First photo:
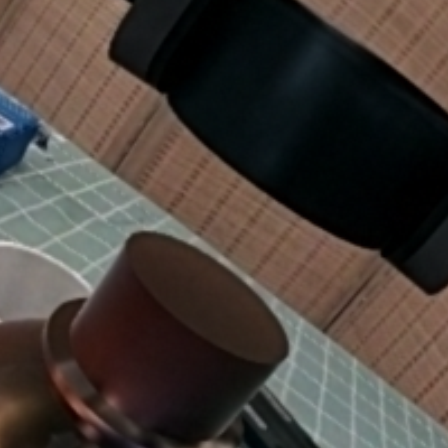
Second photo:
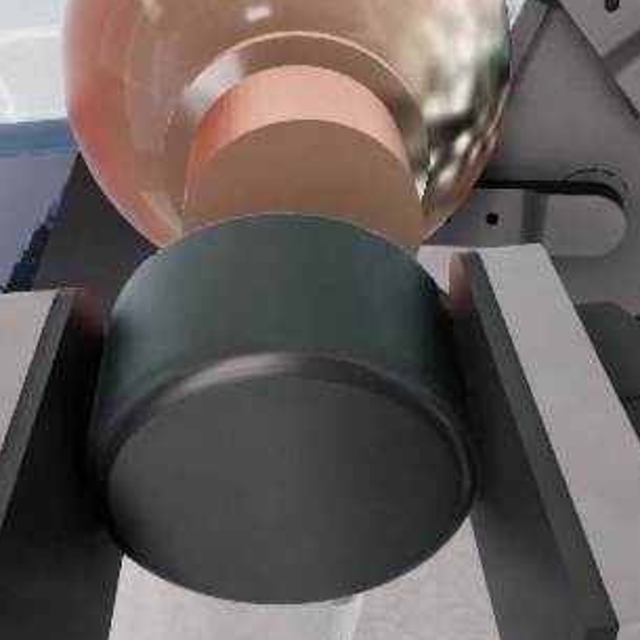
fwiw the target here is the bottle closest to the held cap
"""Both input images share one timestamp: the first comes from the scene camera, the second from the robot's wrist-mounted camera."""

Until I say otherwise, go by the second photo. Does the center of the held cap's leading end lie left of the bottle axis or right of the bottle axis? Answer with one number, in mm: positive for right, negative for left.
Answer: -3
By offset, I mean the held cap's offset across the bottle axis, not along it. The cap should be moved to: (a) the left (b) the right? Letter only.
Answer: b
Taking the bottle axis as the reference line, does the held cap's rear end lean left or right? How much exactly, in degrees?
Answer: 1° left
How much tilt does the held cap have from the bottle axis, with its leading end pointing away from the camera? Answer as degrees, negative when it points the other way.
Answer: -3
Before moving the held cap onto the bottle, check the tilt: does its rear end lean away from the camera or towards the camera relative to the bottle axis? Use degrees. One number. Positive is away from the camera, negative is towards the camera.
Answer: 3
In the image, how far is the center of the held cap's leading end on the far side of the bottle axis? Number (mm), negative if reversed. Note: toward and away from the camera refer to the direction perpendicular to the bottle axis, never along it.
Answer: 2
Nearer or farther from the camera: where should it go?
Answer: nearer
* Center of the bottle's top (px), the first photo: (211, 293)
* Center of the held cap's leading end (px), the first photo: (278, 165)
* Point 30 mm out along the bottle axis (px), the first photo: (364, 101)
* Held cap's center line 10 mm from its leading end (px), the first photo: (331, 96)
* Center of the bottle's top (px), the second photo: (303, 234)
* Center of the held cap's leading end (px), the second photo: (282, 357)
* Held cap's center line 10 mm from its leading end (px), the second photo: (283, 440)
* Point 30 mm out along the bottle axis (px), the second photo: (323, 433)
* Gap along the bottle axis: 18 mm
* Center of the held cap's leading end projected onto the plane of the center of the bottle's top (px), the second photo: (277, 250)
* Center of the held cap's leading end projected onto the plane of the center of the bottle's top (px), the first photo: (189, 282)
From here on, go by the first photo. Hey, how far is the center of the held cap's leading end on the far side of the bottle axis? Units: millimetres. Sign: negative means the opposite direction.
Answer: -2
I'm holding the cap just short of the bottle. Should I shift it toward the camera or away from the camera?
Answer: I should shift it away from the camera.
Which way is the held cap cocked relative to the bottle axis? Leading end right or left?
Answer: Right
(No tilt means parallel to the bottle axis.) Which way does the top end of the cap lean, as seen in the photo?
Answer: Left
